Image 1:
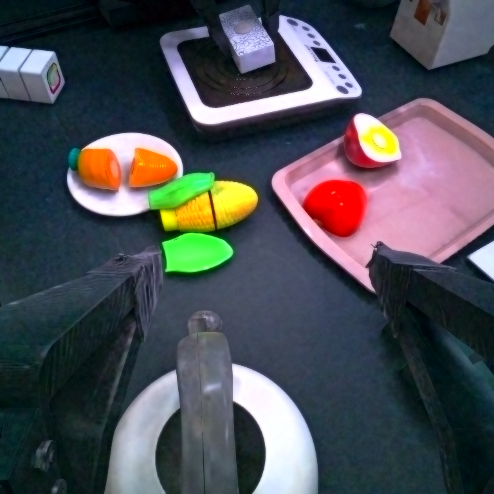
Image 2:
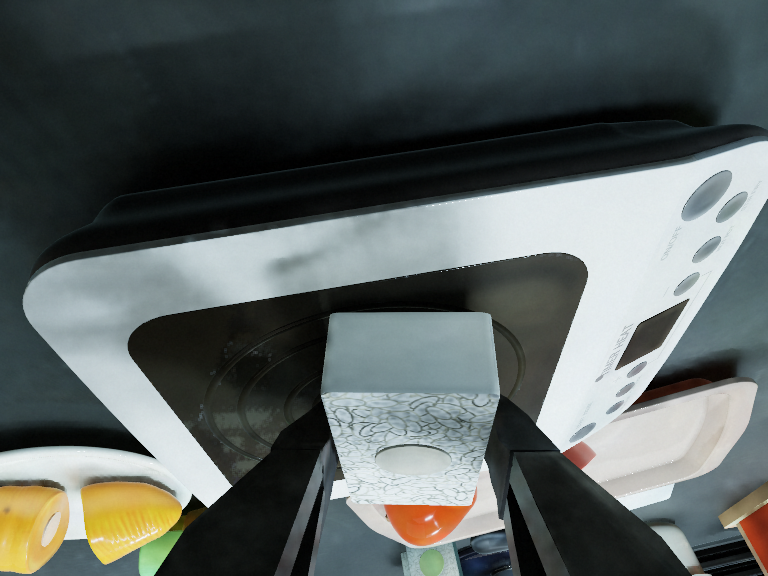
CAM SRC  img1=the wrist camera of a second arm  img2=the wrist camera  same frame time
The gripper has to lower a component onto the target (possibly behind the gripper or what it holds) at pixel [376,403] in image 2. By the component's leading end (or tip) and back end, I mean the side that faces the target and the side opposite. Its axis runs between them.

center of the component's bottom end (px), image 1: [246, 47]
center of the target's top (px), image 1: [242, 63]
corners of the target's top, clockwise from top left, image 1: [154, 33], [279, 13], [340, 96], [195, 127]
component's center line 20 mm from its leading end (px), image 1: [243, 29]
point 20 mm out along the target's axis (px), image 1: [243, 45]
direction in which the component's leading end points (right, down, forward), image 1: [0.13, 0.49, 0.86]
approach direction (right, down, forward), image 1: [-0.04, 0.56, 0.83]
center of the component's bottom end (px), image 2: [410, 388]
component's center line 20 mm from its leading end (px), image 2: [410, 458]
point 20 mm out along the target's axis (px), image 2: [387, 466]
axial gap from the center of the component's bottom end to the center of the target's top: 5.9 mm
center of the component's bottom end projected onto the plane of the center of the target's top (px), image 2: [406, 370]
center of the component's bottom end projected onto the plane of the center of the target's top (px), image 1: [246, 52]
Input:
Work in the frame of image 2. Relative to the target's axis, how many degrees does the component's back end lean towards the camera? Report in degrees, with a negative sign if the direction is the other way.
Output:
0
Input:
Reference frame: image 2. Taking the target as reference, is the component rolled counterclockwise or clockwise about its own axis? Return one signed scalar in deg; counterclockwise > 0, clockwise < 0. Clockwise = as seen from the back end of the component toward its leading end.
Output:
-1
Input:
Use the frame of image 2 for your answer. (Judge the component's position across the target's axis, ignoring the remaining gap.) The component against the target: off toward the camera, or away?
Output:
toward the camera
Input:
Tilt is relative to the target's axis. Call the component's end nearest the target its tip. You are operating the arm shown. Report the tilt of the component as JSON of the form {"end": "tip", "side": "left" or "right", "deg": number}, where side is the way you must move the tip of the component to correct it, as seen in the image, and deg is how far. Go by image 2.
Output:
{"end": "tip", "side": "left", "deg": 11}
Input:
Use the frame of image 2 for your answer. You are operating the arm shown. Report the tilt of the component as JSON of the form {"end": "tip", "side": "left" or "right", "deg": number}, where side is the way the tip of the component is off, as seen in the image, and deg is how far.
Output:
{"end": "tip", "side": "right", "deg": 11}
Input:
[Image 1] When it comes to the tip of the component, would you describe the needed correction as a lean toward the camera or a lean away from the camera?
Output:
Toward
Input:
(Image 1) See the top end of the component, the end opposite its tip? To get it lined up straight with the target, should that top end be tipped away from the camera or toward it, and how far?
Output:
Away from the camera, 5 degrees.
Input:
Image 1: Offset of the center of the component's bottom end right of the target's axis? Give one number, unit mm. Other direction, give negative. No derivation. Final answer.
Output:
3.2
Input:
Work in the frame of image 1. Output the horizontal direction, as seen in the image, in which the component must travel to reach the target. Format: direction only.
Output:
left
